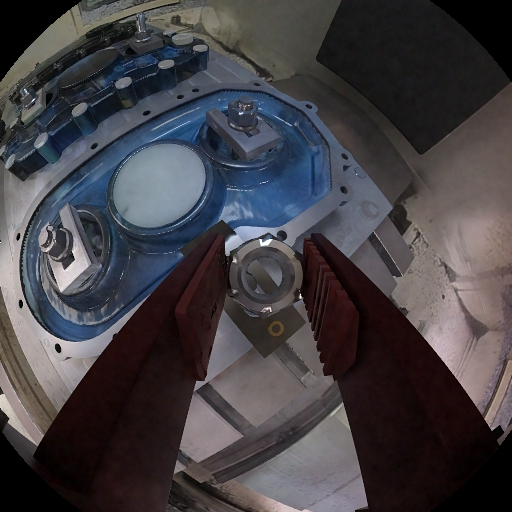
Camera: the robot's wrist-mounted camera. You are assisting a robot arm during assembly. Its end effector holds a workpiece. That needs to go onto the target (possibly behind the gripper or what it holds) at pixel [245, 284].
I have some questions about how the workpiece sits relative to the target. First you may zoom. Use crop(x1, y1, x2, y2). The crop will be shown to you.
crop(220, 210, 340, 330)
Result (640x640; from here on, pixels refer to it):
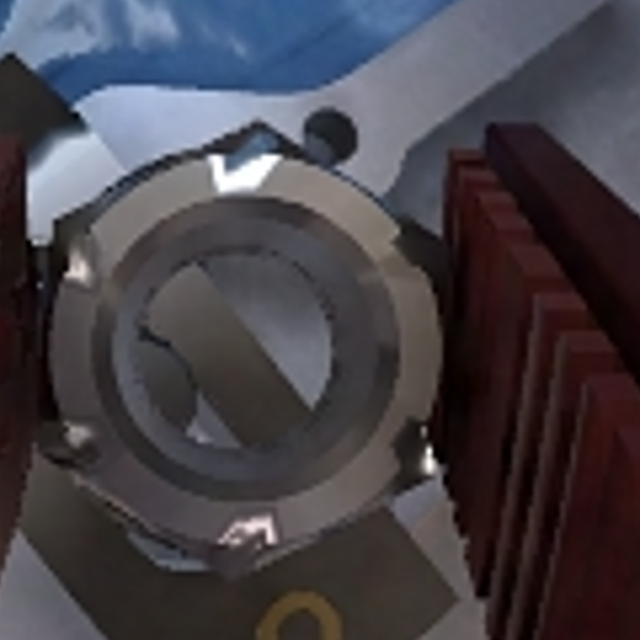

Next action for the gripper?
Swing the workpiece's tail end 9.8° to the right and 6.4° toward the top of the picture, pivoting on its leading end. Shift the workpiece 3.9 mm to the left. Then slide it straight on.

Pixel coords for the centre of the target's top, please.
[134, 395]

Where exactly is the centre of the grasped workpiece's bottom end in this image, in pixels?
[234, 351]

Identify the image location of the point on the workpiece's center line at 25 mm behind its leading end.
[246, 348]

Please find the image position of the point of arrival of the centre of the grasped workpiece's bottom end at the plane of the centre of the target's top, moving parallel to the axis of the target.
[169, 389]

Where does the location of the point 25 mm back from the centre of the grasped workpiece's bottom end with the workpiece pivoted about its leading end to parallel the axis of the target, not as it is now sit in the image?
[321, 300]
